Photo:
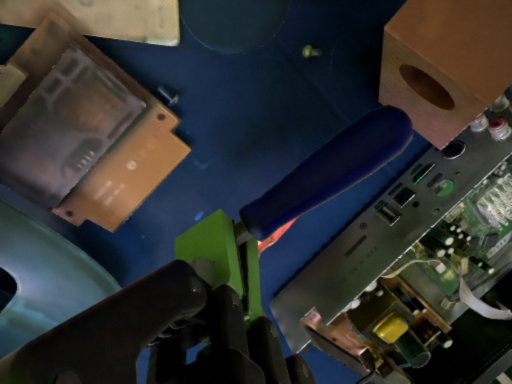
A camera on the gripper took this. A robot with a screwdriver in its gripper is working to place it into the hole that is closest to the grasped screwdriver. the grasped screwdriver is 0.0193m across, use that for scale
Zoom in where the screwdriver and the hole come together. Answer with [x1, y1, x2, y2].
[252, 30, 512, 290]
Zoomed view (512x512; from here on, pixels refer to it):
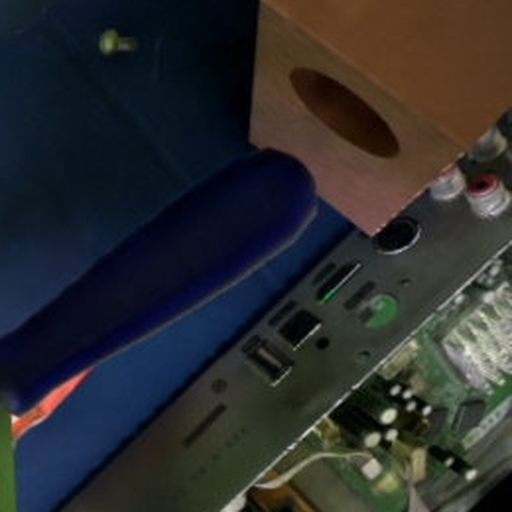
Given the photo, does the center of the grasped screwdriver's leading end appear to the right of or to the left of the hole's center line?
right
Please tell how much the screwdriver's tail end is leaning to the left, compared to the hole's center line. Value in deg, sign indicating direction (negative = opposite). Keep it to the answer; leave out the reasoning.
13.2
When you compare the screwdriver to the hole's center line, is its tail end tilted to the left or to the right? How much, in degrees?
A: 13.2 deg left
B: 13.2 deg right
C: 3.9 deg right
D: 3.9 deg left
A
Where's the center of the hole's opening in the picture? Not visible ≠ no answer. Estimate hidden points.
(342, 113)
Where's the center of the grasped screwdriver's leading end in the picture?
(303, 172)
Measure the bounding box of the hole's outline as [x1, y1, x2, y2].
[289, 67, 399, 158]
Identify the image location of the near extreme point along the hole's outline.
(358, 95)
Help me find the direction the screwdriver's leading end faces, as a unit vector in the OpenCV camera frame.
[0.81, -0.57, -0.15]
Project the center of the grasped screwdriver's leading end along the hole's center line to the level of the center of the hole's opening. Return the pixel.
(350, 120)
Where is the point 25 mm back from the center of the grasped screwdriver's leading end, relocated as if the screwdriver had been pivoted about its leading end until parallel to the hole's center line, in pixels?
(208, 275)
